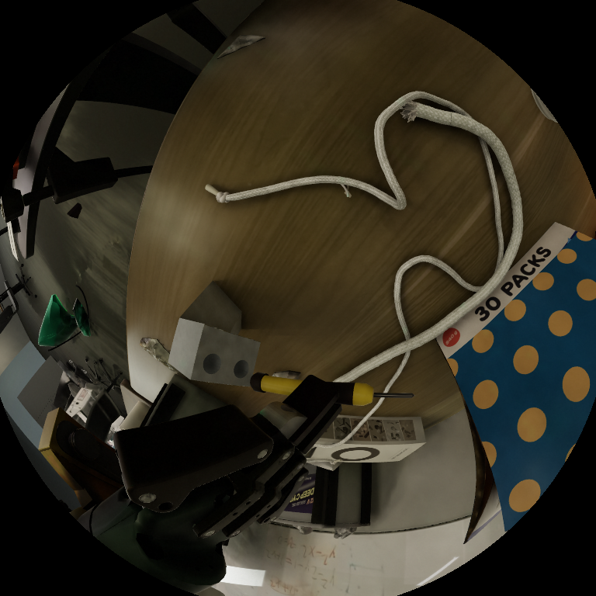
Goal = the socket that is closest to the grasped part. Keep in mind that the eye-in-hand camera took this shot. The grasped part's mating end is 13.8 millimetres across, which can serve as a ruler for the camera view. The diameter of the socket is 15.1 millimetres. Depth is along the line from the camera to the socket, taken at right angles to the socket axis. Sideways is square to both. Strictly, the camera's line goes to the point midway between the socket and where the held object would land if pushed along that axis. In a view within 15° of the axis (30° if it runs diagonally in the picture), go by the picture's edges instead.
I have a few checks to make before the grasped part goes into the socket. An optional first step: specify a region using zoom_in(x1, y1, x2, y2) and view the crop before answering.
zoom_in(190, 320, 310, 440)
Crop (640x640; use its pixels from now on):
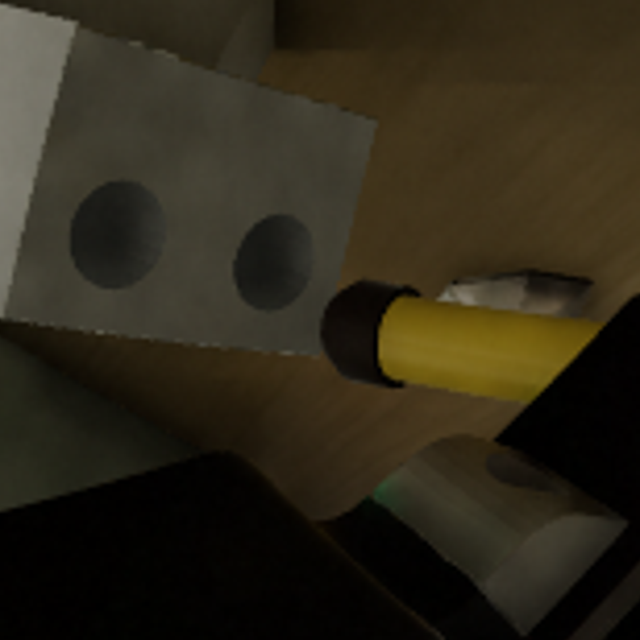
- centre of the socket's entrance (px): [275, 263]
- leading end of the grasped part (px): [342, 326]
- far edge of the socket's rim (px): [310, 278]
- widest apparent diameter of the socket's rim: 100 px
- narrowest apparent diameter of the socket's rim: 78 px
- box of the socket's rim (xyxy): [234, 214, 314, 311]
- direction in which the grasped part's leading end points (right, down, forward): [-0.92, 0.03, 0.39]
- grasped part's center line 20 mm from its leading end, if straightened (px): [453, 370]
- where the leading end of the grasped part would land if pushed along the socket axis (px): [238, 282]
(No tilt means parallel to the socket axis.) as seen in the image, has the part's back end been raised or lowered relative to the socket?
it's been raised.
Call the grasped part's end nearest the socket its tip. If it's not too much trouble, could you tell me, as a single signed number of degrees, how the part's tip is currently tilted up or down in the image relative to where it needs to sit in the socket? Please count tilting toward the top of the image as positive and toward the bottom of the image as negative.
-10°
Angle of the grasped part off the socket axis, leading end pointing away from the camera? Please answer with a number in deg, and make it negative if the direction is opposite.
-11
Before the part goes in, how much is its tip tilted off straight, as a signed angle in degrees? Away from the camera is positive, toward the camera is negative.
-11°
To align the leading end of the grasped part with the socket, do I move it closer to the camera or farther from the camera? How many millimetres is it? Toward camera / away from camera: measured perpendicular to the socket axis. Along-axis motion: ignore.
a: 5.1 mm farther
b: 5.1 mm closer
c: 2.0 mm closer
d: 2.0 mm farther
a
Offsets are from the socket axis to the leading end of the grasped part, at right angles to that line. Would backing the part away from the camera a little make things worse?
No
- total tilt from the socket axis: 15°
